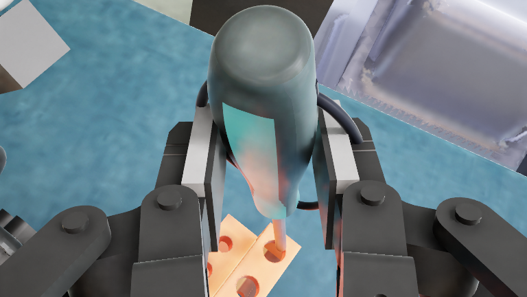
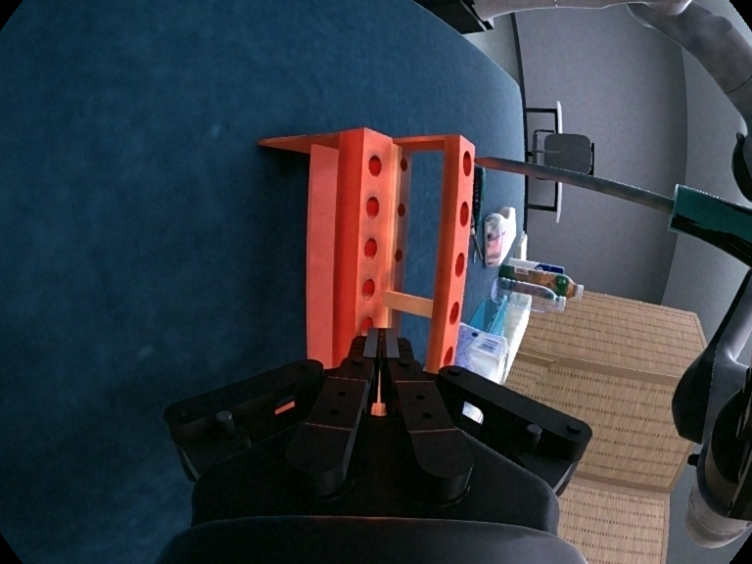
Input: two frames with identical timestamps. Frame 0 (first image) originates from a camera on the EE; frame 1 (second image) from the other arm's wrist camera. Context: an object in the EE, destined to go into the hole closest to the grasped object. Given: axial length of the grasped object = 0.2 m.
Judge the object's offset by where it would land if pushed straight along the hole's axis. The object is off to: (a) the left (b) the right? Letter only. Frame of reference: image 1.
b

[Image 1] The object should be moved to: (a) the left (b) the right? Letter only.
a

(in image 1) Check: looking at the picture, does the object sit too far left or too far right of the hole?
Too far right

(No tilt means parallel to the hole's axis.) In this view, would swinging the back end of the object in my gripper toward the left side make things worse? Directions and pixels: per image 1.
Yes

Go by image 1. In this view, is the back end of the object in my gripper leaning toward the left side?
Yes

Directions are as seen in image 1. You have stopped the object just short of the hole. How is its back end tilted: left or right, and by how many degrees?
Left, 15°
